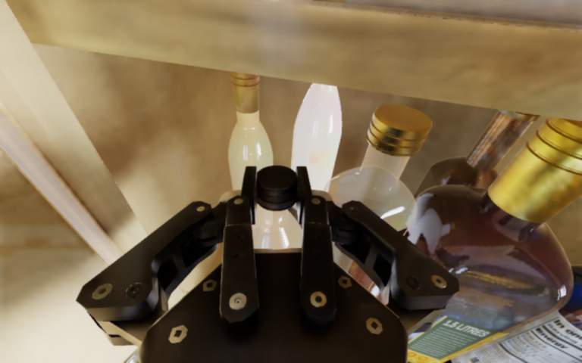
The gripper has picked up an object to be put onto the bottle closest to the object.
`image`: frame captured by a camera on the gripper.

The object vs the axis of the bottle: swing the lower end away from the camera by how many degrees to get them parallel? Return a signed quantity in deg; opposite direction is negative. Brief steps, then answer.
Lower end at (276, 197)
10 mm back along its center line: (276, 186)
If it were straight, that would be at (276, 187)
The difference has a component of 1.2 px away from the camera
At about 0.99 px/mm, that's 1.2 / 0.99 = 1.2 mm
Its top leans asin(1.2 / 10) = 7° that way, so its lower end points towards the camera
Answer: 7
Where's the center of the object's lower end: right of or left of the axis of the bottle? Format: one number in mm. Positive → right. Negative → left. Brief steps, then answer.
Lower end at (276, 197), bottle at (271, 199)
Gap along the axis ≈ 3.6 mm
Pushed straight on, it lands at (276, 200)
Its miss has a component of 4.7 px right
Scale that way ≈ 1.36 px/mm
Offset = 4.7 / 1.36 = 3.5 mm
Answer: 3.5
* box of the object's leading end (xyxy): [255, 185, 296, 211]
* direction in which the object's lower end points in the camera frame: [-0.04, 0.81, 0.58]
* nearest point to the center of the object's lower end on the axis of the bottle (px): (271, 195)
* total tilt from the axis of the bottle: 7 deg
